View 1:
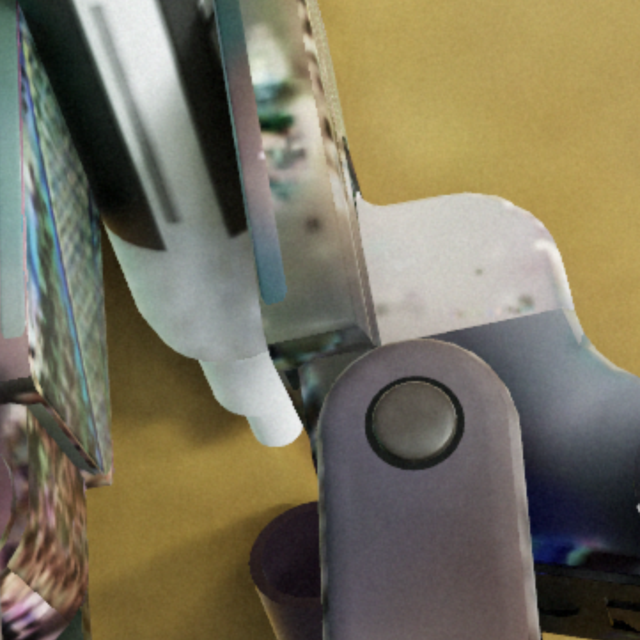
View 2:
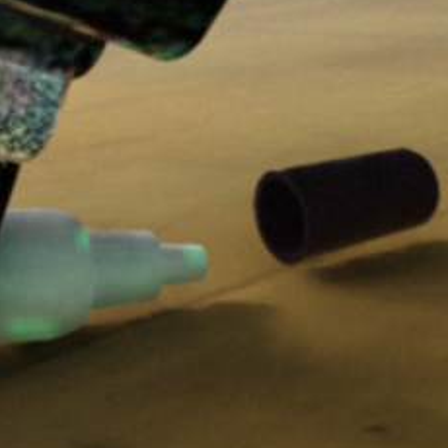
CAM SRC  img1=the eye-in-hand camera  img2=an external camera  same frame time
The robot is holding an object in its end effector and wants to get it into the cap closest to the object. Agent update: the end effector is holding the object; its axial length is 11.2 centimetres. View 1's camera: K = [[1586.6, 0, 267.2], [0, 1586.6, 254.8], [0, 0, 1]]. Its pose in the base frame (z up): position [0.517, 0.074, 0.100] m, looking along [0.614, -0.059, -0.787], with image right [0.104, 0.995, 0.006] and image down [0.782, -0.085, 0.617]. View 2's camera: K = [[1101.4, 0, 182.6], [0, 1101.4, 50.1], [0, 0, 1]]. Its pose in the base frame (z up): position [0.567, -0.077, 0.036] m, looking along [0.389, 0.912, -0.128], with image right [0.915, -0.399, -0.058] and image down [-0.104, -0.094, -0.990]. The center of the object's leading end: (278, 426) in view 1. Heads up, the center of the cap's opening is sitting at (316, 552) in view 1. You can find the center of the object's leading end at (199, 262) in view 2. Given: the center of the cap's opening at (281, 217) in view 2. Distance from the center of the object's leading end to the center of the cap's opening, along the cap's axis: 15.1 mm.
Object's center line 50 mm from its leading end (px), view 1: (151, 44)
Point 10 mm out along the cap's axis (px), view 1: (294, 486)
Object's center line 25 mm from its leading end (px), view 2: (37, 273)
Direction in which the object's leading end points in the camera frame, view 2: [0.87, 0.04, 0.49]
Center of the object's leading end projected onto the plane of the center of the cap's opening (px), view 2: (284, 241)
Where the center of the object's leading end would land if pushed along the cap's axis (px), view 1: (310, 526)
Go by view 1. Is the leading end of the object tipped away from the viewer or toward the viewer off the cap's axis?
Away
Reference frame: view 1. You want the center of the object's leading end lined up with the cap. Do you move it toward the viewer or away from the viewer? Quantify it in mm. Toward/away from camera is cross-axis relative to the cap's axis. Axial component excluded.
Toward, 4 mm
